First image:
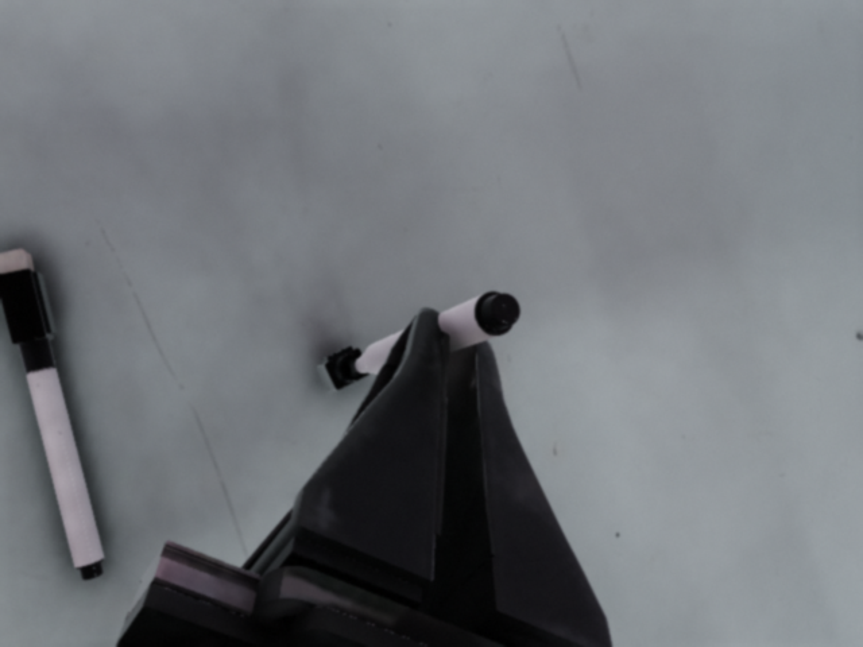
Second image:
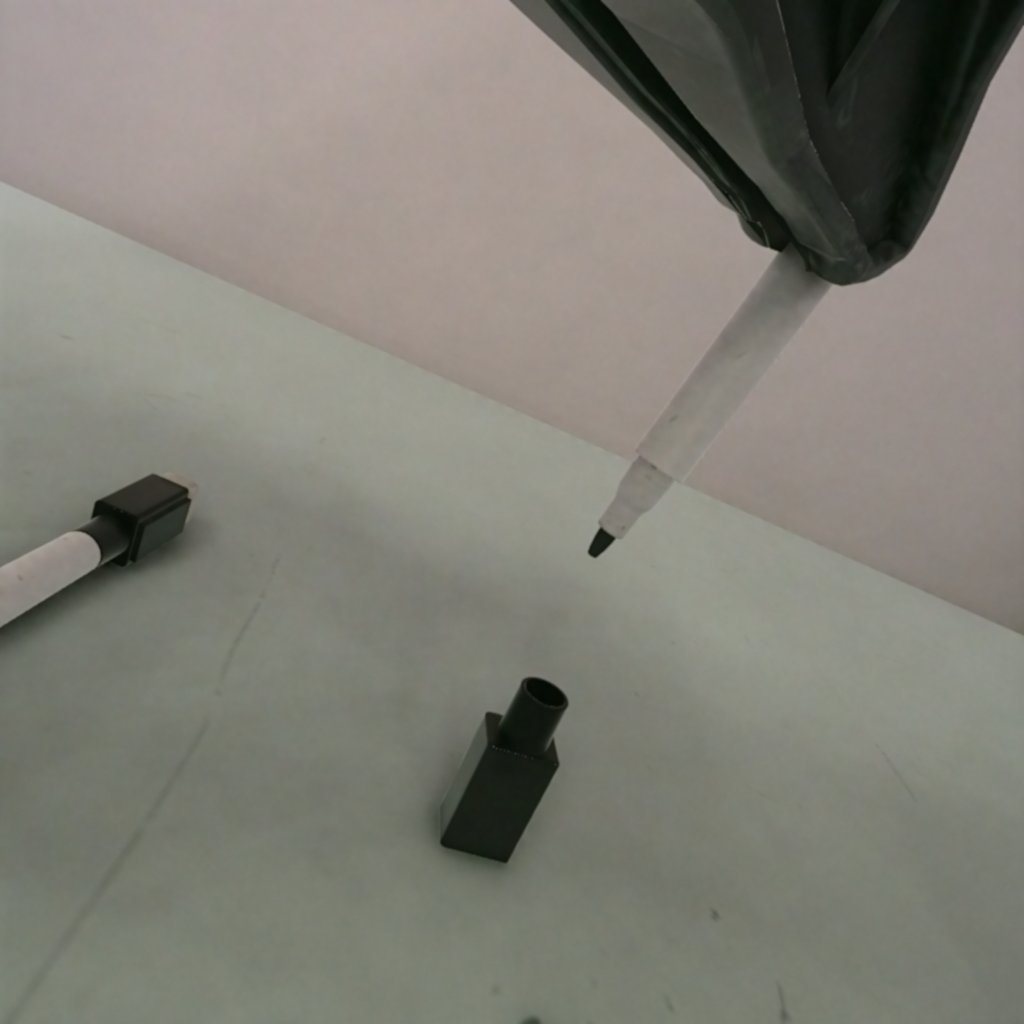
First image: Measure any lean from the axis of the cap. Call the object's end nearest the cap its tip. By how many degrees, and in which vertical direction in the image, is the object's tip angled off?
4° down
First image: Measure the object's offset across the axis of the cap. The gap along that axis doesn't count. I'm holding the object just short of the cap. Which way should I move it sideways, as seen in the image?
Right.
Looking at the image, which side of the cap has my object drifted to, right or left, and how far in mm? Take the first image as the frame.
Left, 3 mm
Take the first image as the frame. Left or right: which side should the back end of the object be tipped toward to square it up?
Left
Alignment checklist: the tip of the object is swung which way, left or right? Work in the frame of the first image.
left
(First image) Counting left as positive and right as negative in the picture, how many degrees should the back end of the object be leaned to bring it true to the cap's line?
9°
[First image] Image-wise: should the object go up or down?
Up
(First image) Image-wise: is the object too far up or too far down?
Too far down
